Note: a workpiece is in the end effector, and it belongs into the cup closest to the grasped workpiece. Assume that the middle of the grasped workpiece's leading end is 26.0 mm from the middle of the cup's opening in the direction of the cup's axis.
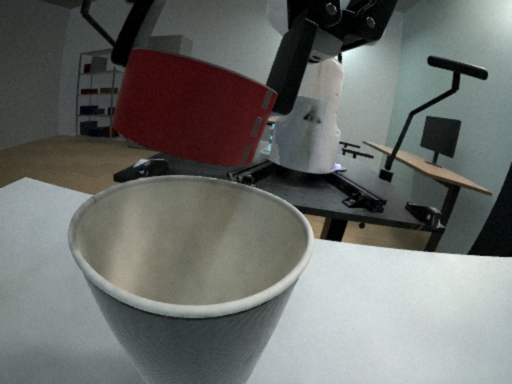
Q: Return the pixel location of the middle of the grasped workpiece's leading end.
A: (183, 137)
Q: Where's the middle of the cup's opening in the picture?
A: (191, 215)
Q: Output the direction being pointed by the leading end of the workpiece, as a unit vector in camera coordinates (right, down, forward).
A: [-0.35, 0.88, 0.33]
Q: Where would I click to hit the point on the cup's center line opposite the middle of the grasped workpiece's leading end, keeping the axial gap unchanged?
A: (195, 143)
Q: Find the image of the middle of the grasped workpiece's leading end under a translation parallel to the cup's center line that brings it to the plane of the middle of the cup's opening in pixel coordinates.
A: (180, 203)
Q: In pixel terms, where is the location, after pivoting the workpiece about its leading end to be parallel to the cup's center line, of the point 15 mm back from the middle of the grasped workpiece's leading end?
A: (187, 95)
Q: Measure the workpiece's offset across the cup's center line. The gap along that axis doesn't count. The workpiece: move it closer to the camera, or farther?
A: Closer
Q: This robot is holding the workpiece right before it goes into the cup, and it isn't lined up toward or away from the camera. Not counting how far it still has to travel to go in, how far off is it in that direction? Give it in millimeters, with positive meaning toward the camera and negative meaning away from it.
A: -10 mm
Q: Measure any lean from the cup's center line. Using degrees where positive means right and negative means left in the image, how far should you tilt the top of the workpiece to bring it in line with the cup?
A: -12°
